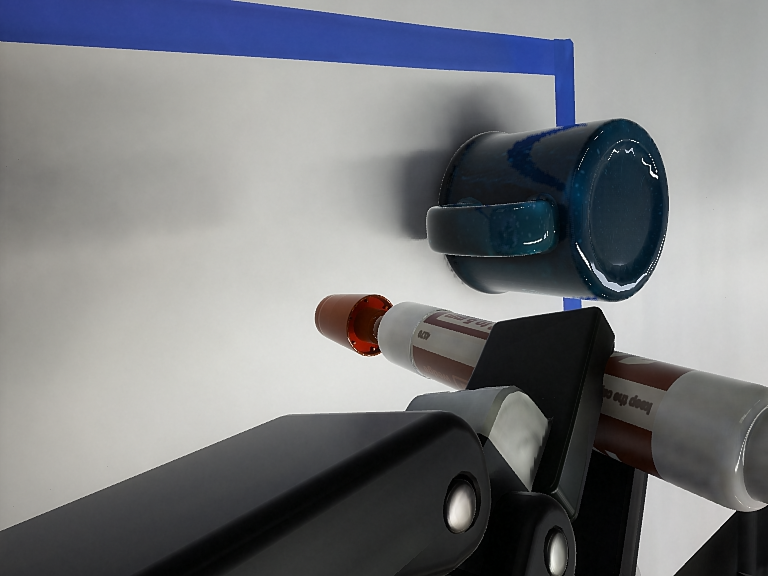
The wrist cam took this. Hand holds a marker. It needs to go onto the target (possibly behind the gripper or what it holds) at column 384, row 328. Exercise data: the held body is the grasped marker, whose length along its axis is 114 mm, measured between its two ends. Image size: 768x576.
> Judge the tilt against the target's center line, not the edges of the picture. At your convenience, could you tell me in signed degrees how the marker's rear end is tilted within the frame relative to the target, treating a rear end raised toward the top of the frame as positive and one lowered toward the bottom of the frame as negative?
-3°
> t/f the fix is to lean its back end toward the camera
false
